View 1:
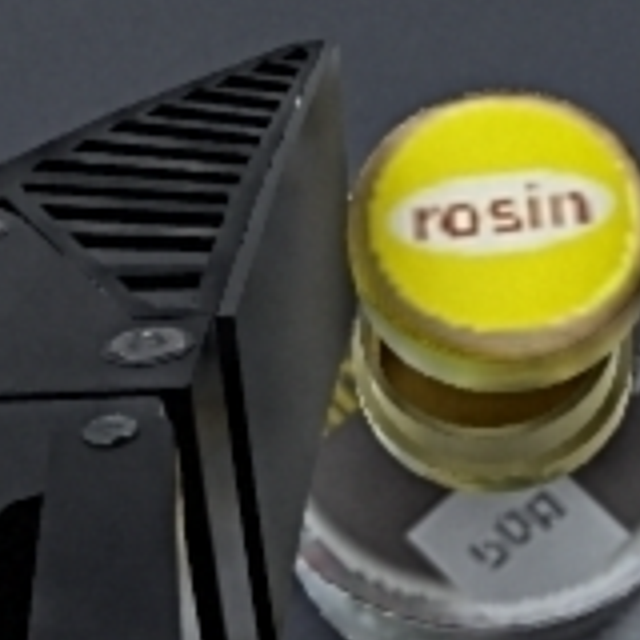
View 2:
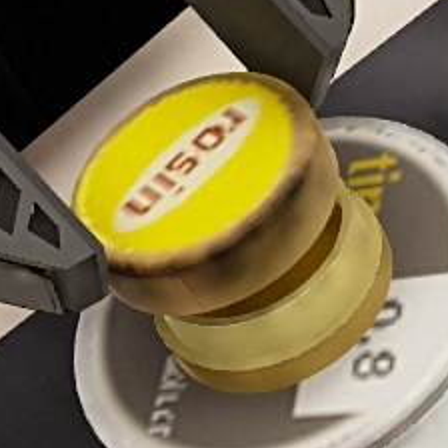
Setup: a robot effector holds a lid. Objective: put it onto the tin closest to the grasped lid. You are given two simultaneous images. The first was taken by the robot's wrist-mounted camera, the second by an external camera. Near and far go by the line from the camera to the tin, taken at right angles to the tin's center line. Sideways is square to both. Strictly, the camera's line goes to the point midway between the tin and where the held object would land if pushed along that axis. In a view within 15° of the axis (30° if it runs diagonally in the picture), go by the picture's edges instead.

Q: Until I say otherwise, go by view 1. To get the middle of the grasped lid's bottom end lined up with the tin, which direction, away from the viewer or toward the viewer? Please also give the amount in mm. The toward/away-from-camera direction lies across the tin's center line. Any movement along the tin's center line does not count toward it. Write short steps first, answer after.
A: View 1: leading end at (504, 254), tin at (488, 319)
View 2: leading end at (215, 209), tin at (245, 235)
Let g be the gap along the axis, d the offset away from view 1's camera, and s the offset to the right in view 1
s ≈ 2.4 mm
In view 1 it looks 6.2 mm out along the axis: 0.46 g + 0.89 d - 0.01 s = 6.2
In view 2 it looks 4.3 mm out along the axis: 0.74 g - 0.63 d - 0.23 s = 4.3
Solving: g = 8.7 mm, d = 2.5 mm
Answer: Toward, 2.5 mm
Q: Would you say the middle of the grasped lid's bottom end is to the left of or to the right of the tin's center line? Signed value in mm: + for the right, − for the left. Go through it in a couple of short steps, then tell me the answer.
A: Leading end at (504, 254), tin at (488, 319)
Gap along the axis ≈ 8.7 mm
Pushed straight on, it lands at (508, 295)
Its miss has a component of 23.2 px to the right
Scale that way ≈ 9.66 px/mm
Offset = 23.2 / 9.66 = 2.4 mm
Answer: 2.4
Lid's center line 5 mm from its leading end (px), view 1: (502, 229)
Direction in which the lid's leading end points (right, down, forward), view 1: [0.00, 0.44, 0.90]
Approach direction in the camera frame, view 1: [0.02, 0.45, 0.89]
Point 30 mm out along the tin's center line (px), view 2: (140, 55)
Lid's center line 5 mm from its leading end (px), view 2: (197, 180)
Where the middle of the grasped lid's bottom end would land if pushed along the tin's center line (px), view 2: (244, 257)
